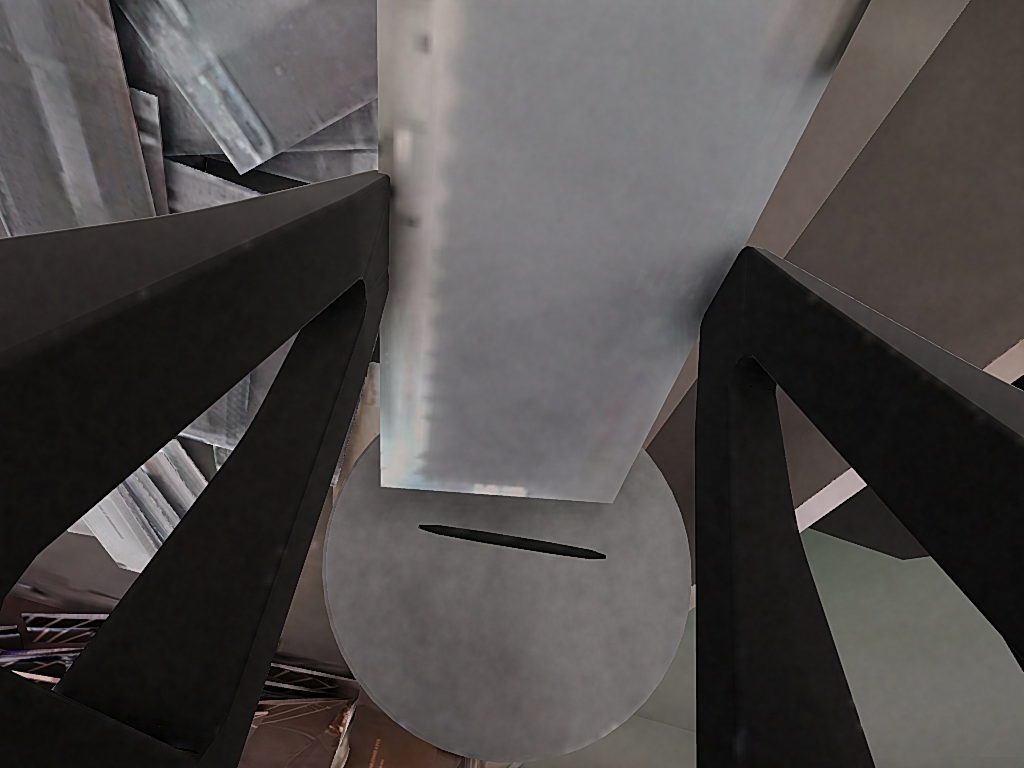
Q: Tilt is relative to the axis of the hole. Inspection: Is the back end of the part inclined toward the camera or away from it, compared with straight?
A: The back end is inclined 15° away from the camera.
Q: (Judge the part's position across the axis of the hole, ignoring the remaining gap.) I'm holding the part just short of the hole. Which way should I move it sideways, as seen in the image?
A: Right.
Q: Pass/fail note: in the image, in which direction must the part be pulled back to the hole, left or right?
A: Right
